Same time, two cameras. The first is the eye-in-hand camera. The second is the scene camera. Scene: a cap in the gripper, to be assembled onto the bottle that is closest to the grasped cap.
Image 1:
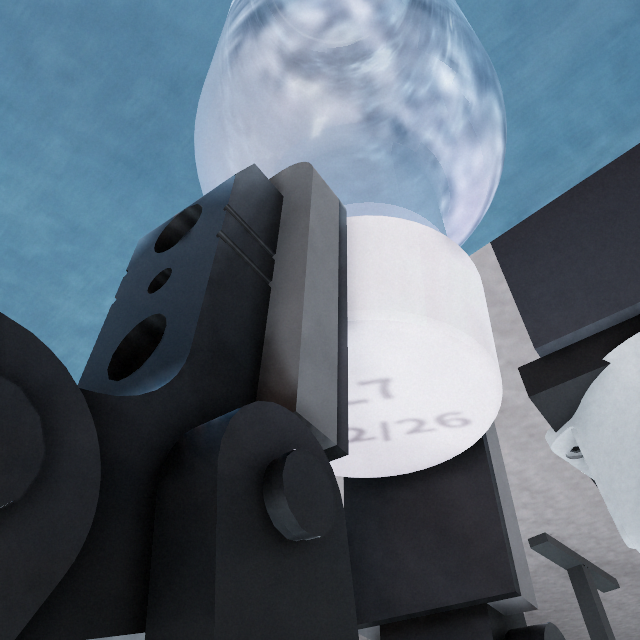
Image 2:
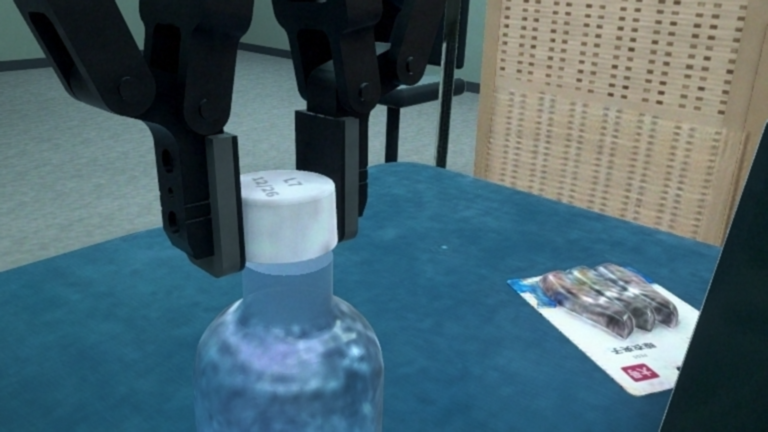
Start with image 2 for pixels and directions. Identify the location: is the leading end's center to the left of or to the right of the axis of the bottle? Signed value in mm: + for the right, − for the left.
-1.8

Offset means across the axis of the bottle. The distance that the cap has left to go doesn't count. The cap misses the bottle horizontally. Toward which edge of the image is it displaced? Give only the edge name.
left

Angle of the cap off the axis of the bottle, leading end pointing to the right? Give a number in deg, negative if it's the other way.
2

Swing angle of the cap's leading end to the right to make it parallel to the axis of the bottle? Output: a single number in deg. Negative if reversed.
-2

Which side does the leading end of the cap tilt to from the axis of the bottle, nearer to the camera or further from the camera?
Nearer

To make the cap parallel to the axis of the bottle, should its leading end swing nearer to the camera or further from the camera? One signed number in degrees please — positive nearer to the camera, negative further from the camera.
-3

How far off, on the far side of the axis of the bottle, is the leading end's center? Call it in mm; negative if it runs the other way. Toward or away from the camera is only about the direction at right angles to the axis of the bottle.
-0.1
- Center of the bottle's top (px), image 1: (361, 282)
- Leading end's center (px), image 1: (364, 310)
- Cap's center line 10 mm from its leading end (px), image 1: (367, 365)
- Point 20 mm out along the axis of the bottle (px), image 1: (376, 392)
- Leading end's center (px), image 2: (280, 242)
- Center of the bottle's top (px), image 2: (287, 255)
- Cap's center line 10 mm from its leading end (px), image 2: (279, 209)
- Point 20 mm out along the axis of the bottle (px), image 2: (286, 189)
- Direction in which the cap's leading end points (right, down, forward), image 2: [0.00, 0.95, 0.32]
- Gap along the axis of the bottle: 4.0 mm
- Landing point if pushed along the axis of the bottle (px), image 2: (281, 255)
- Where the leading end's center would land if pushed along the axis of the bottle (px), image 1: (362, 291)

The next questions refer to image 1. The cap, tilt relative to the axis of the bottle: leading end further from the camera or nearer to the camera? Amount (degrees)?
Nearer, 1°

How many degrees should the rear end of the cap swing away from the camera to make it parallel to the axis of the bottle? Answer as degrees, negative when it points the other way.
-1
